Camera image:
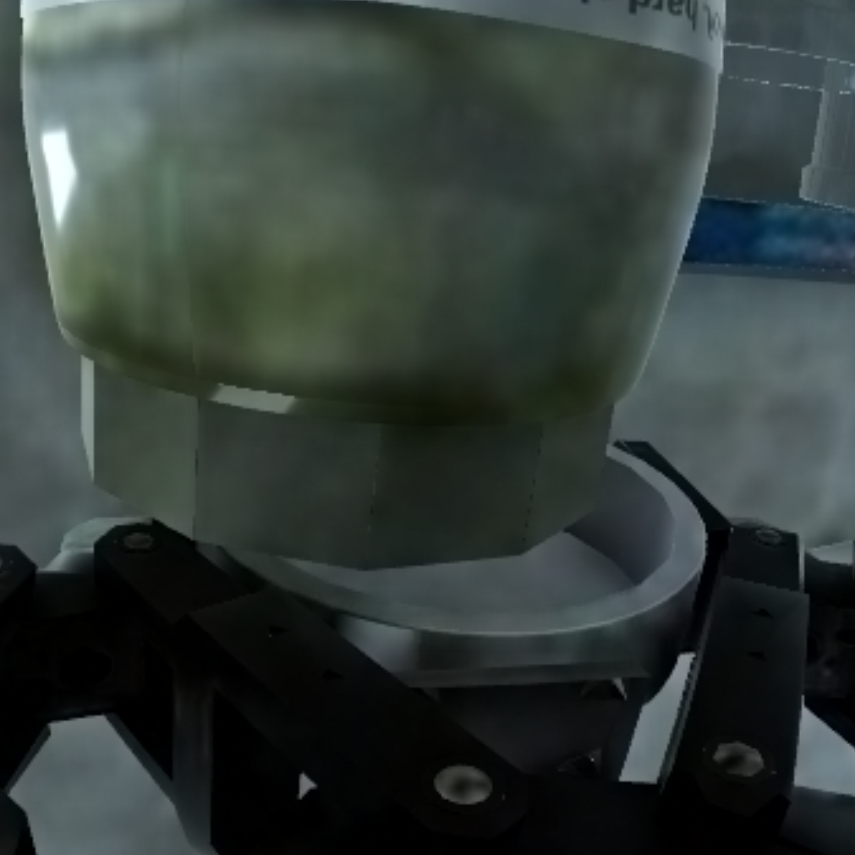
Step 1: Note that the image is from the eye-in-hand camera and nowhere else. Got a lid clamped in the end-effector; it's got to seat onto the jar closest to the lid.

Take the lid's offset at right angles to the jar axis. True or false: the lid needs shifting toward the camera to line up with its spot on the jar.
True

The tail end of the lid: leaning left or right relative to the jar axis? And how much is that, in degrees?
right, 1 deg

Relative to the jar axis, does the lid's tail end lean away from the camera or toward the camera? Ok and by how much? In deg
away, 1 deg

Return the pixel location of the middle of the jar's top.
(339, 448)

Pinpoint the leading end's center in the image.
(451, 490)

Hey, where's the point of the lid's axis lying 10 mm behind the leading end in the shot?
(443, 551)

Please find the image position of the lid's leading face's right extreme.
(701, 512)

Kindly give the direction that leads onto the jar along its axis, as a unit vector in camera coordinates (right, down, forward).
[0.05, -0.96, -0.29]

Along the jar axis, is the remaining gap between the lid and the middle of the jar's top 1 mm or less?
no

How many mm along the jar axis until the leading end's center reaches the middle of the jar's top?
8 mm

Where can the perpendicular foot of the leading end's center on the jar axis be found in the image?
(334, 502)

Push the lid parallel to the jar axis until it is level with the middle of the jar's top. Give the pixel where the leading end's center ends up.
(459, 438)
